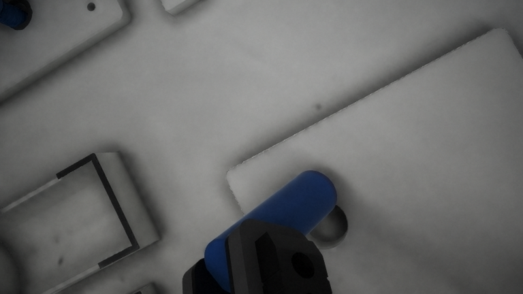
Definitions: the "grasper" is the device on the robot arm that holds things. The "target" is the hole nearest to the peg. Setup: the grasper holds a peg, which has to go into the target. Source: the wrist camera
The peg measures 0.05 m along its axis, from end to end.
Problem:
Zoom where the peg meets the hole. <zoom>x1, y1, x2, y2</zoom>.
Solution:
<zoom>220, 60, 440, 280</zoom>
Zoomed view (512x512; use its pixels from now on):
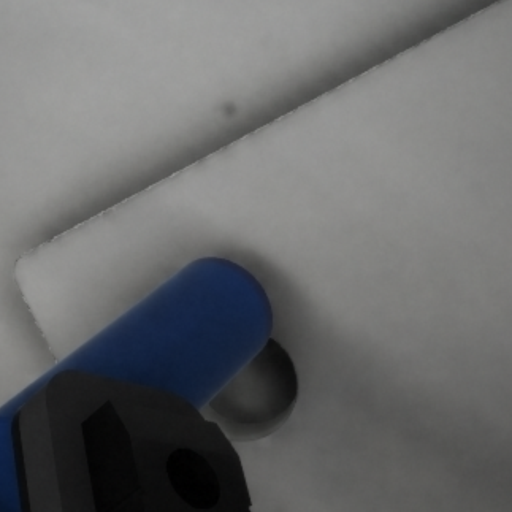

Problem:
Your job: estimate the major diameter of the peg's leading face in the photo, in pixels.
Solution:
113 px

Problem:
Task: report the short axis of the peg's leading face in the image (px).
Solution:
91 px

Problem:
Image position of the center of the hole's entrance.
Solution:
[239, 384]

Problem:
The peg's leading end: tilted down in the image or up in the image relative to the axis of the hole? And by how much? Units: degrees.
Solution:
Up, 18 degrees

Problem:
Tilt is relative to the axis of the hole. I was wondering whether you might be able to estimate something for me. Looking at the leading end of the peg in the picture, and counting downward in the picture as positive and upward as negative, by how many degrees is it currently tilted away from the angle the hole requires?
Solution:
-18°

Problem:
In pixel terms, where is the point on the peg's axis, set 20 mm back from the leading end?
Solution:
[154, 367]

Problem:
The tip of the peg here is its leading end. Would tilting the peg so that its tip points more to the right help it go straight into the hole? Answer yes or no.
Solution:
no

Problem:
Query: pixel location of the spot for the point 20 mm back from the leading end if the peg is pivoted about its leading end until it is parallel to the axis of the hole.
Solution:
[205, 323]

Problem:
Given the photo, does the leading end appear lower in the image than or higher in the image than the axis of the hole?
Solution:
Higher

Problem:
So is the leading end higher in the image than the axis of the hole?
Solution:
Yes

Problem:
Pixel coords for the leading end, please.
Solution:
[222, 308]

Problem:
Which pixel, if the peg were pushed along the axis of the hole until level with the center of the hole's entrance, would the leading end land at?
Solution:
[227, 304]

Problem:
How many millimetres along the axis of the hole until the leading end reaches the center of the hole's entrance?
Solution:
Unclear when looking along the axis: probably 0 to 14 mm. A look from the side would help.

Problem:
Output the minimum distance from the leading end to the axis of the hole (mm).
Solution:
12 mm
